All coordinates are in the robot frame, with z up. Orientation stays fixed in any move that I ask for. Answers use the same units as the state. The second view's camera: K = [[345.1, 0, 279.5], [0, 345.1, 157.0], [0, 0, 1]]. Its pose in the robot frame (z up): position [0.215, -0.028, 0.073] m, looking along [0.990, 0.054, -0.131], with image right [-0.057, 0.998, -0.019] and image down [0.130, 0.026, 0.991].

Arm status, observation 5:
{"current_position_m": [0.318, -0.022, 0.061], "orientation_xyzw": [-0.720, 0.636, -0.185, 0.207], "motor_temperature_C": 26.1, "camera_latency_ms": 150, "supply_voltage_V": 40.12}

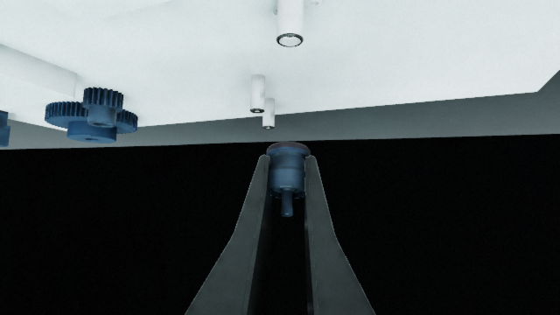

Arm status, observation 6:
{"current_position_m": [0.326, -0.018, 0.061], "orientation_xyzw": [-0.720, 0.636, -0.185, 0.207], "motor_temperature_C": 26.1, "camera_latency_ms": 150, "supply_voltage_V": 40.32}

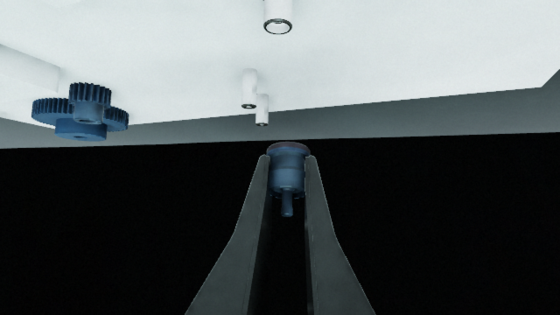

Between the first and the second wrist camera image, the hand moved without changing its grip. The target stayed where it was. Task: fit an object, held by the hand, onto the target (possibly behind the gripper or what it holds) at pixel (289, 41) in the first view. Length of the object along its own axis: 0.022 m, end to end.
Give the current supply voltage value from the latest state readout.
40.32 V
